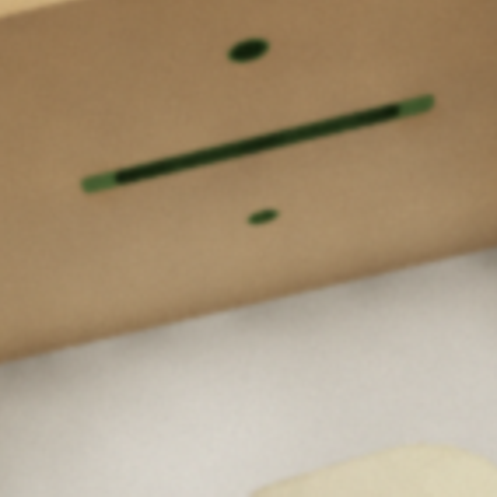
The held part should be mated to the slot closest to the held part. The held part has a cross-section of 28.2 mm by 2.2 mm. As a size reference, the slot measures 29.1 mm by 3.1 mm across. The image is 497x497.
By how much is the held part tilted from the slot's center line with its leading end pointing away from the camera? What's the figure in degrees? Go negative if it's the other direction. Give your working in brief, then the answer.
If it were straight, the held part would be seen about 79° from end-on
It's seen about 73° from end-on
Its back end leans 79 - 73 = 6° nearer to the camera, so its leading end points further from the camera
=> 6
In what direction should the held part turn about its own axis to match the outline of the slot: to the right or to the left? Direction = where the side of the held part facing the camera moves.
Right
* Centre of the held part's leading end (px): [336, 465]
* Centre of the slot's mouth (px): [256, 144]
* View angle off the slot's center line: 64°
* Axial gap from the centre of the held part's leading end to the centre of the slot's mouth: 31.1 mm
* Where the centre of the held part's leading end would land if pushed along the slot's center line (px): [238, 140]
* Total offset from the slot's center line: 2.6 mm
